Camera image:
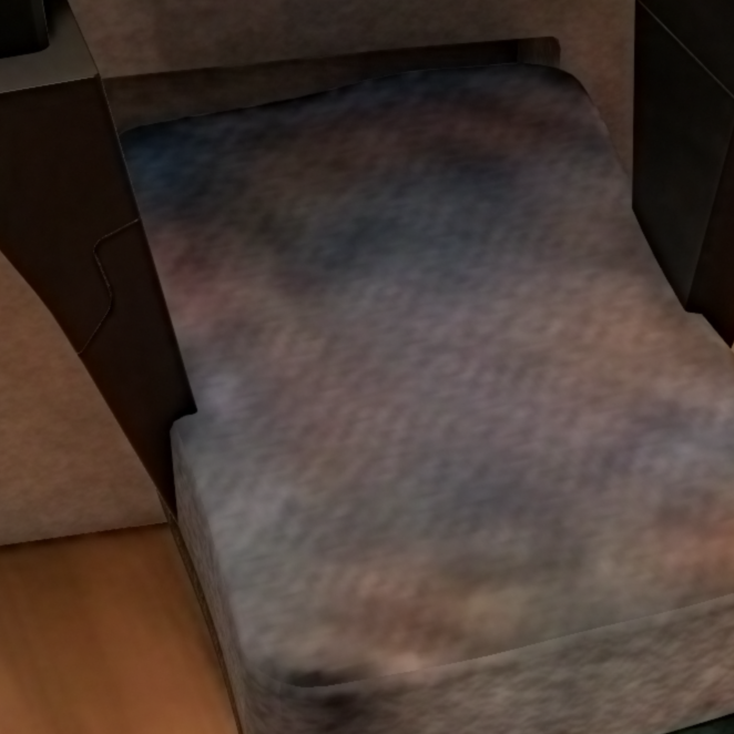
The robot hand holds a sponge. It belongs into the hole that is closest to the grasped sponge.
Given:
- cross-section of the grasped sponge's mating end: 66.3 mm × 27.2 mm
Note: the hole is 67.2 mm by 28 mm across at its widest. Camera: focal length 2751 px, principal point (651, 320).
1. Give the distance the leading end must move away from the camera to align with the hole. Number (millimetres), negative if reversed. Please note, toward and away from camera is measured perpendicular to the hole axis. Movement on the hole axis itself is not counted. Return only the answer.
0.1
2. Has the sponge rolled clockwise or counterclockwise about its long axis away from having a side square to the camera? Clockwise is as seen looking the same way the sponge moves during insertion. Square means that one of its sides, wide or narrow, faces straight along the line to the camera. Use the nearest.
Clockwise
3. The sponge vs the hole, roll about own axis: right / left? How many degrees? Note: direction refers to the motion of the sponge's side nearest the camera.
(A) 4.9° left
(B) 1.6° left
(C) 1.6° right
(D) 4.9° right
A
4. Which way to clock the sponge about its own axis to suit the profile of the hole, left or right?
Right
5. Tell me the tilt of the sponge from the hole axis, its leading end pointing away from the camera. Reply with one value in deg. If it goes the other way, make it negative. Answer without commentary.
-2.8
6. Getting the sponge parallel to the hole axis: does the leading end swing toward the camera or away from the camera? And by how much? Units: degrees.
Away, 2.8°
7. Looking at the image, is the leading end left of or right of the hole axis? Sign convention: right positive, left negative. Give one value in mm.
0.2
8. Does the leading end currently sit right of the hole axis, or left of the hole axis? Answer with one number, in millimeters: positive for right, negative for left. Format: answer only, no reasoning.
0.2
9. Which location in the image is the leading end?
(332, 161)
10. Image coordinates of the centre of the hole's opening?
(323, 144)
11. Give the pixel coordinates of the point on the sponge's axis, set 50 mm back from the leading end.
(428, 384)
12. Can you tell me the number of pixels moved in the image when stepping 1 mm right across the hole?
7.3
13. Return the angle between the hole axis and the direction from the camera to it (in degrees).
33.3°
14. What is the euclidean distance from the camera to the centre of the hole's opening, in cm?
38.3 cm
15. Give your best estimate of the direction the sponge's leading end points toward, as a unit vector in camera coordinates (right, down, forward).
[-0.32, -0.59, 0.74]
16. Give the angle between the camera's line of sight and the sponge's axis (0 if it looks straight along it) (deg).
36.5°
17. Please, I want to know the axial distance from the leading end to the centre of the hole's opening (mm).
4.8 mm
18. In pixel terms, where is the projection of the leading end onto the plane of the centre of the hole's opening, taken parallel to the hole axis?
(324, 143)
